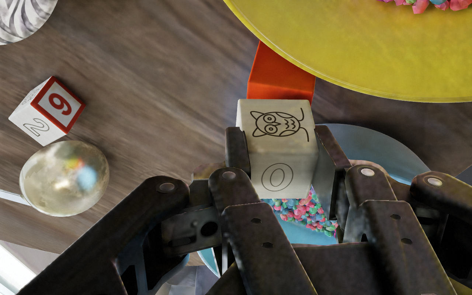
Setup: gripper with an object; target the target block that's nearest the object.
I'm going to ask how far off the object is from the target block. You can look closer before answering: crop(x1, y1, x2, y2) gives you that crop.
crop(180, 50, 320, 190)
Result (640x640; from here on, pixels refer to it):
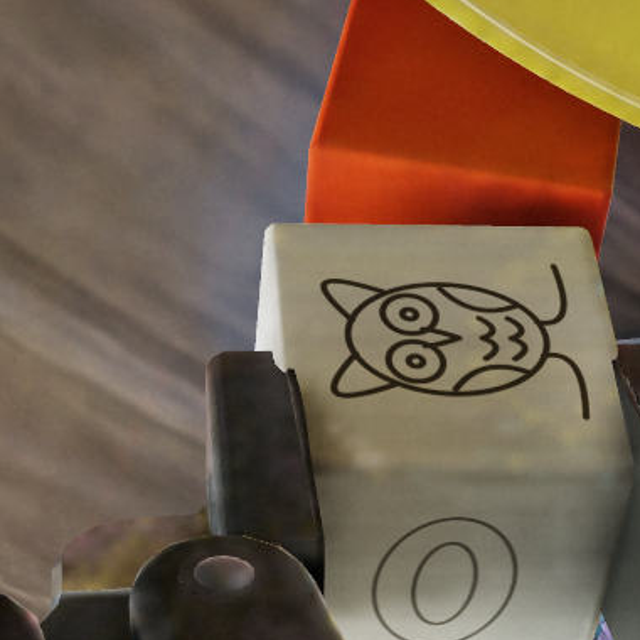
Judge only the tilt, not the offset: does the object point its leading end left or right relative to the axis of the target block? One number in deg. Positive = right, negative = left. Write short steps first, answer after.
Leading end at (409, 337)
20 mm back along its center line: (432, 497)
If it were straight, that would be at (377, 491)
The difference has a component of 54.4 px right
At about 11.29 px/mm, that's 54.4 / 11.29 = 4.8 mm
Its rear end leans asin(4.8 / 20) = 14° that way, so its leading end points left
Answer: -14
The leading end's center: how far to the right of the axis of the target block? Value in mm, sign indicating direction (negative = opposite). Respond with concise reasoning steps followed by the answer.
Leading end at (409, 337), target block at (443, 284)
Gap along the axis ≈ 8.0 mm
Pushed straight on, it lands at (421, 281)
Its miss has a component of 22.1 px left
Scale that way ≈ 10.19 px/mm
Offset = 22.1 / 10.19 = 2.2 mm
Answer: -2.2
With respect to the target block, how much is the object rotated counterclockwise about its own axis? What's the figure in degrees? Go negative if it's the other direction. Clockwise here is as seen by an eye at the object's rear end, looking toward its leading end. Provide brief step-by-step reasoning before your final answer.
Across its leading end, its midline runs from (255, 336) to (562, 338)
Matched to the target block, that would run from (254, 338) to (563, 335)
So it's rolled about 1° clockwise
Answer: -1
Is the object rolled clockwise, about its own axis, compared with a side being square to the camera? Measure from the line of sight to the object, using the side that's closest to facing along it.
Yes
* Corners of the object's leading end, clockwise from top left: (264, 217), (591, 221), (537, 441), (246, 440)
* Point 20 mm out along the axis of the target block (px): (414, 430)
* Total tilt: 14°
